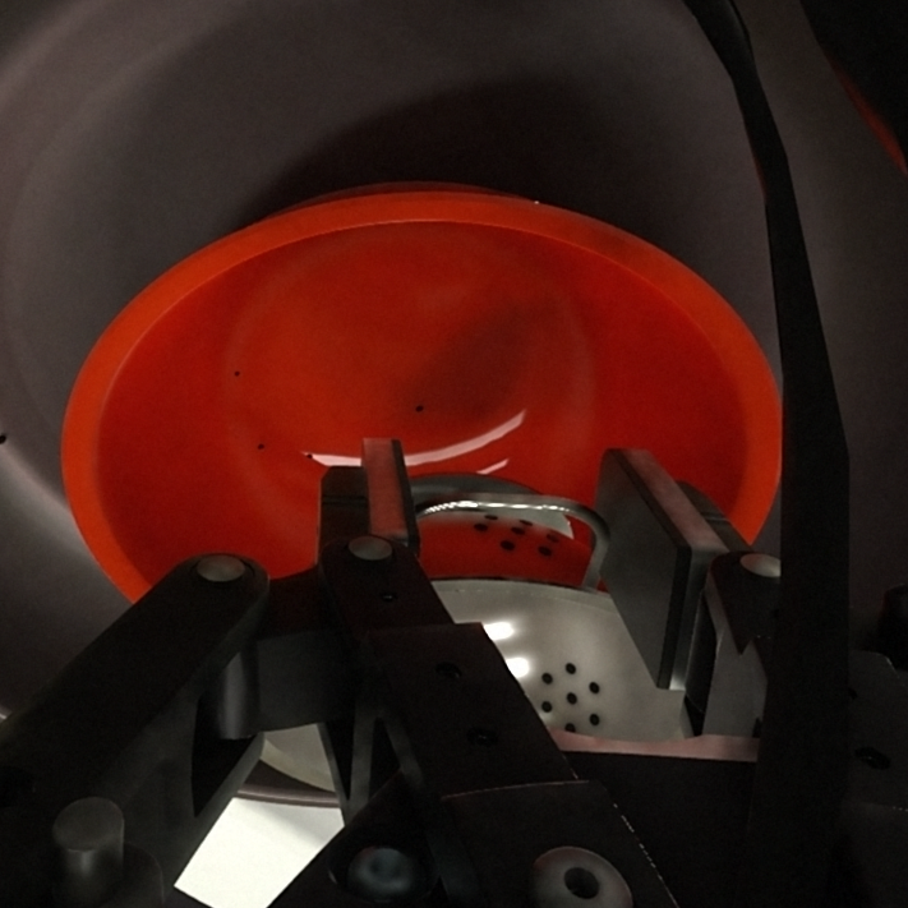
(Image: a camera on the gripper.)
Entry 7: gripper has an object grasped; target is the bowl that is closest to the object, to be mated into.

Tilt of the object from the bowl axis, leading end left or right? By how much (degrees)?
Right, 1 degree
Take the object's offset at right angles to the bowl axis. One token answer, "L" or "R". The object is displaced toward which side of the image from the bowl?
R
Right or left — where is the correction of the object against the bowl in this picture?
Left
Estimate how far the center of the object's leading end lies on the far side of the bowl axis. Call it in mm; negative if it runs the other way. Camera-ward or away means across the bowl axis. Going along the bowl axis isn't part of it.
12.0
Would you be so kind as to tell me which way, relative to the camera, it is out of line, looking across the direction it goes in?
Away from the camera
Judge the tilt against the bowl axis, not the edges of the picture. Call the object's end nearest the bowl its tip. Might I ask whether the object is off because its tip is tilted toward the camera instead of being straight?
Yes
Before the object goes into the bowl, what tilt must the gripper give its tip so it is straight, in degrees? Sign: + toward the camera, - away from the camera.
-6°
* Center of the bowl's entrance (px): [411, 502]
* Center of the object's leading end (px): [448, 546]
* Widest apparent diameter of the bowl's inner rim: 682 px
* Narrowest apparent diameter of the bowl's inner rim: 475 px
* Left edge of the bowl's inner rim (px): [92, 522]
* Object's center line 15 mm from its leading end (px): [453, 603]
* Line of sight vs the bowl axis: 47 degrees
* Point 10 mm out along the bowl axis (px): [413, 536]
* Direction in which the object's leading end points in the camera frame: [0.05, -0.69, 0.72]
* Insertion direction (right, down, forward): [0.05, -0.61, 0.79]
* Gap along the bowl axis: 3.4 mm
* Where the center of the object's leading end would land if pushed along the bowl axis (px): [447, 535]
